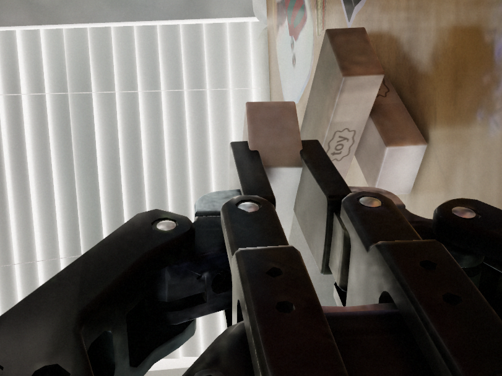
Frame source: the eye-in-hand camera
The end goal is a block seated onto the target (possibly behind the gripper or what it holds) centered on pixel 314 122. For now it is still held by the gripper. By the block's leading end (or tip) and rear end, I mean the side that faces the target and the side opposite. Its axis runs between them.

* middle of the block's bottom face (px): (285, 206)
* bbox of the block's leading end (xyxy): [271, 100, 306, 291]
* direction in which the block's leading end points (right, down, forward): [1.00, -0.01, 0.01]
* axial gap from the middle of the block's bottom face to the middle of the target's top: 21.7 mm
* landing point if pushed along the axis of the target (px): (349, 201)
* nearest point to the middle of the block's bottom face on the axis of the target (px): (259, 125)
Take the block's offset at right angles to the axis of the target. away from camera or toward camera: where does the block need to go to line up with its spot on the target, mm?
away from camera, 35.3 mm
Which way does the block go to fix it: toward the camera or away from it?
Away from the camera, 35.3 mm.
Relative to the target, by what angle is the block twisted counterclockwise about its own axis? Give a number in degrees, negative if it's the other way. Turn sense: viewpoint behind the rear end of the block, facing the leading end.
1
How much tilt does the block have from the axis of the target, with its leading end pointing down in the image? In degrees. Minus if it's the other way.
3
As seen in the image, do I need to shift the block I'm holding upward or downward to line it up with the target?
upward
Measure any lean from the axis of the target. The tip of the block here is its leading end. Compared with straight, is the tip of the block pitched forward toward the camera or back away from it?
The tip is pitched forward toward the camera.
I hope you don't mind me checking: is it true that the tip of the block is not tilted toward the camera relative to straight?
No
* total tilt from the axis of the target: 5°
